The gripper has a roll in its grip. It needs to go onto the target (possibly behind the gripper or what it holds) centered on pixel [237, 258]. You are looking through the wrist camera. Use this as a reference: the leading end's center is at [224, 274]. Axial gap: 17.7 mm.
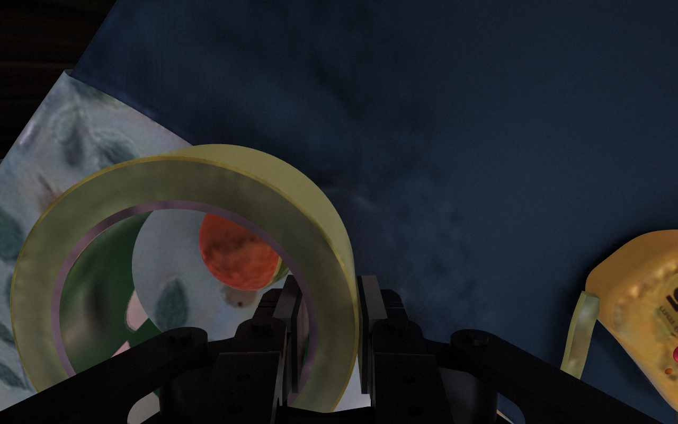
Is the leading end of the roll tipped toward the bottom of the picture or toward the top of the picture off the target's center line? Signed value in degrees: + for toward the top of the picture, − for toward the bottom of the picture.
-4

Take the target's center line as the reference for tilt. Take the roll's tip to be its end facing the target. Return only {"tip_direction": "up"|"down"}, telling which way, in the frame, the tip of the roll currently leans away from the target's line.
{"tip_direction": "down"}

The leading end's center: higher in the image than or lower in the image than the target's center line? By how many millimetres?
0 mm

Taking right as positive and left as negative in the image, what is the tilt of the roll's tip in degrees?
-3°
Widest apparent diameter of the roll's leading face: 263 px
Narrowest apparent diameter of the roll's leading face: 242 px
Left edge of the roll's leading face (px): [95, 274]
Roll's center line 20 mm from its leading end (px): [210, 294]
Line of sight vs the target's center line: 27°
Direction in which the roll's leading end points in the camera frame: [0.01, -0.22, 0.98]
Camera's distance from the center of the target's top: 20.3 cm
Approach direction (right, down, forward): [0.06, -0.28, 0.96]
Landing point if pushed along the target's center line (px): [237, 258]
